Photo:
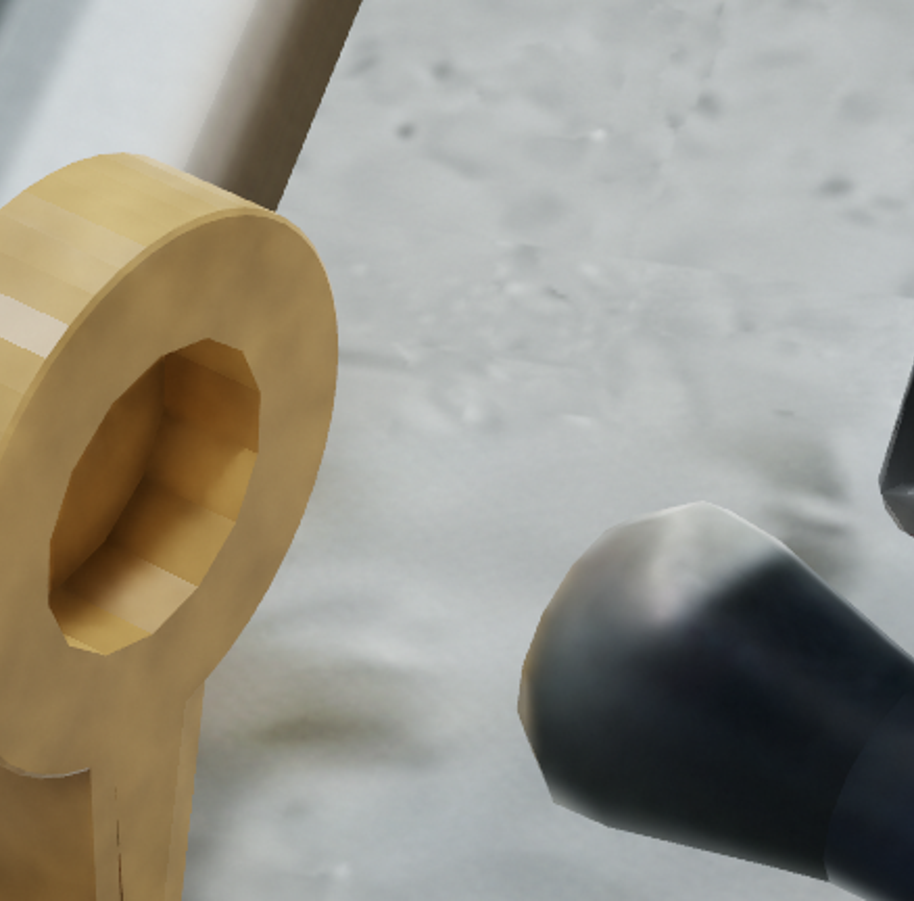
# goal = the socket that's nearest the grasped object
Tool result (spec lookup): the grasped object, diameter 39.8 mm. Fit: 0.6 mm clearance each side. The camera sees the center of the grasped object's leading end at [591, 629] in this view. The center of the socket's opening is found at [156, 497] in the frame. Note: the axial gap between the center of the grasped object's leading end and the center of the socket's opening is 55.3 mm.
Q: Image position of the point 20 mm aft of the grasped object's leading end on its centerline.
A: [732, 703]
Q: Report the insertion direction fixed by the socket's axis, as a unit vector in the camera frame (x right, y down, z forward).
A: [-0.83, -0.38, 0.41]
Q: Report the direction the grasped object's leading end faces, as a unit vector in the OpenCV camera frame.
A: [-0.82, -0.42, 0.40]
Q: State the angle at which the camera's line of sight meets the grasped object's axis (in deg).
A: 67
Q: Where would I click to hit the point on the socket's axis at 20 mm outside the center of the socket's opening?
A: [290, 562]
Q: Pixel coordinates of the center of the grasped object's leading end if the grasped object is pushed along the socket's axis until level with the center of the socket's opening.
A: [215, 450]
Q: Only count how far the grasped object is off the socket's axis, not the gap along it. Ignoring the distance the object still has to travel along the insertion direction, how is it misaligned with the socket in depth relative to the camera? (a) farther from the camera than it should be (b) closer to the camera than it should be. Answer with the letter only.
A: a
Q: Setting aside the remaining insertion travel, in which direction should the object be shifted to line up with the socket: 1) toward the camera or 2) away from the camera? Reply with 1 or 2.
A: 1
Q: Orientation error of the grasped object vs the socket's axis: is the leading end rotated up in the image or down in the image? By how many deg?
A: 2° up
